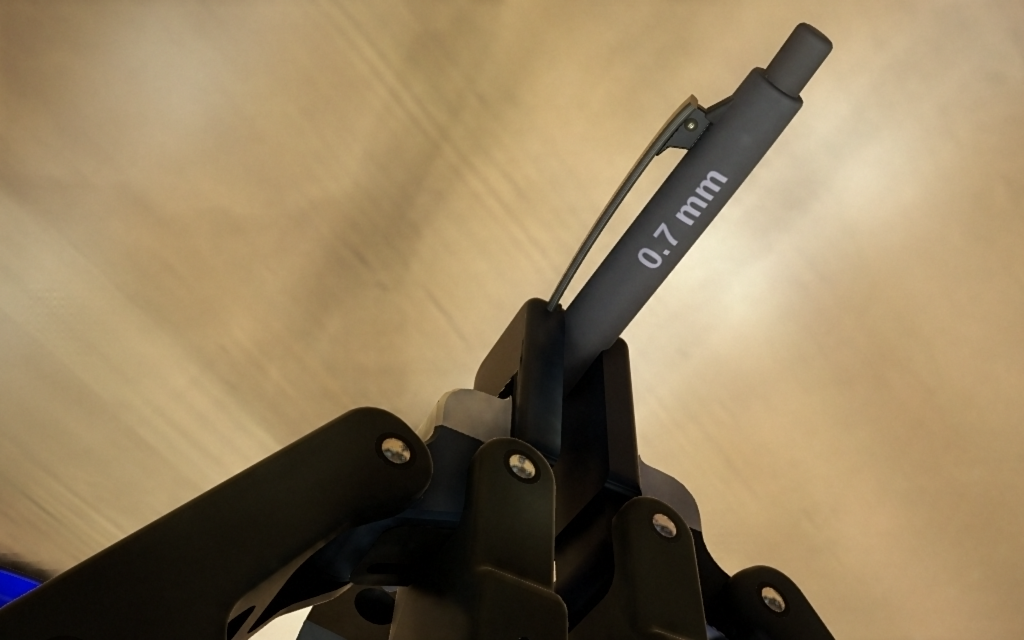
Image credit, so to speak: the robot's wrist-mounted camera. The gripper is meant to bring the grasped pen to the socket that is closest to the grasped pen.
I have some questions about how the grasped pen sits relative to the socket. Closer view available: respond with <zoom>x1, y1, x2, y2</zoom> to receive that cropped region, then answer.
<zoom>330, 540, 430, 640</zoom>
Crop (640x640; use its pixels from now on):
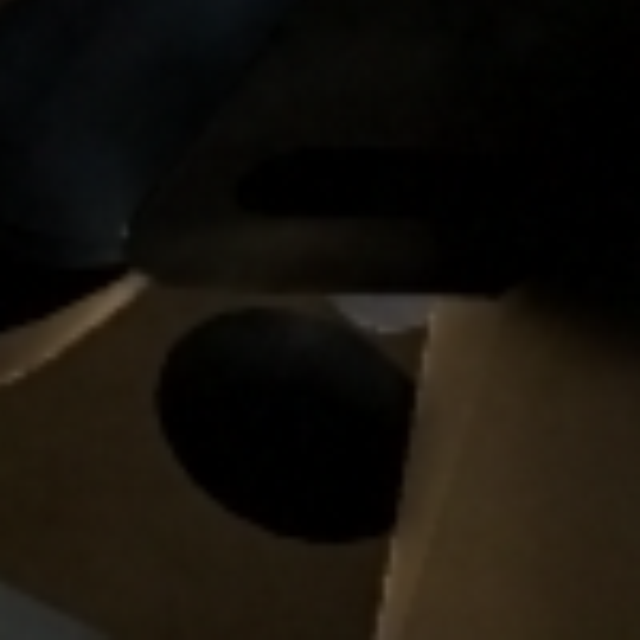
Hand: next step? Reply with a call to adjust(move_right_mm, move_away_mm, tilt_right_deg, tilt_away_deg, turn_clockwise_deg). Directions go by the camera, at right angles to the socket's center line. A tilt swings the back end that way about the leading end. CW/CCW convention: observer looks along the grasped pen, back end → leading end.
adjust(-0.1, 0.0, -8, 4, 0)
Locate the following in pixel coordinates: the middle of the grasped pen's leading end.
(370, 285)
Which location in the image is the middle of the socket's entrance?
(299, 423)
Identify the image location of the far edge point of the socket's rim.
(346, 327)
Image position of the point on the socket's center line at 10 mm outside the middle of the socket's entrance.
(401, 216)
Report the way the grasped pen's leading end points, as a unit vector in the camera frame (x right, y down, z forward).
[-0.50, 0.71, 0.50]
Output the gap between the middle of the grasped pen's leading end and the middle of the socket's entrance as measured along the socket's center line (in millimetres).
7 mm
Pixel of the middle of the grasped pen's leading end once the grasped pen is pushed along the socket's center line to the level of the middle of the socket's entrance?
(301, 425)
